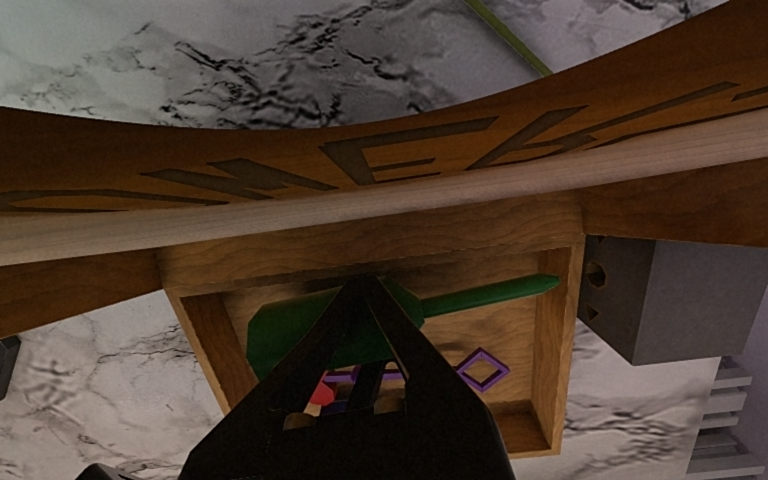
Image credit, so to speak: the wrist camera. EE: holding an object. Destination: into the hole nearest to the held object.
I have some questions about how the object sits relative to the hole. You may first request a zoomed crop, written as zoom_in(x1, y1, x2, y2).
zoom_in(490, 170, 680, 360)
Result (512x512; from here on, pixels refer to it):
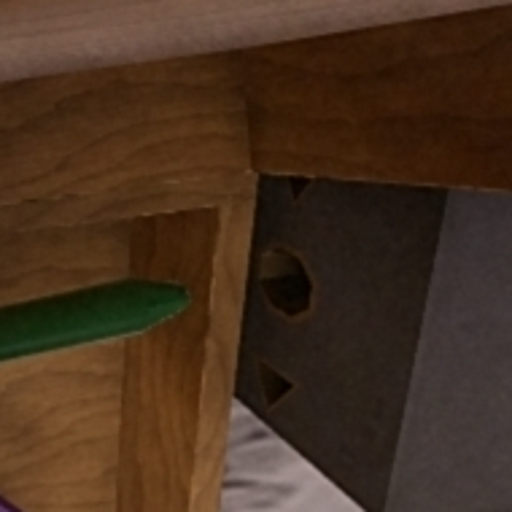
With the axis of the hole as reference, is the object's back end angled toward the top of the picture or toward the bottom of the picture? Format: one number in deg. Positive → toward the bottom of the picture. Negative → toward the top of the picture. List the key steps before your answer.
Leading end at (184, 294)
20 mm back along its center line: (61, 321)
If it were straight, that would be at (61, 310)
The difference has a component of 10.9 px toward the bottom of the picture
At about 6.17 px/mm, that's 10.9 / 6.17 = 1.8 mm
Its back end leans asin(1.8 / 20) = 5° that way, so its leading end points toward the top of the picture
So: 5
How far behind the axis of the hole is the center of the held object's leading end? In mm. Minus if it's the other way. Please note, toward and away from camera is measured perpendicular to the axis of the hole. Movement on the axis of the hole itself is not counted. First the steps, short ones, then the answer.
Leading end at (184, 294), hole at (284, 281)
Gap along the axis ≈ 19.5 mm
Pushed straight in, it lands at (305, 278)
Its miss has a component of 20.9 px toward the viewer
Scale that way ≈ 4.32 px/mm
Offset = 20.9 / 4.32 = 4.8 mm
So: -4.8
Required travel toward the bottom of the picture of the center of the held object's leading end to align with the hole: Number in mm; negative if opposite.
0.1
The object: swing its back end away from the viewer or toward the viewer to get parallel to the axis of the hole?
Toward
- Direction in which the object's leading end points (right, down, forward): [0.96, -0.24, -0.11]
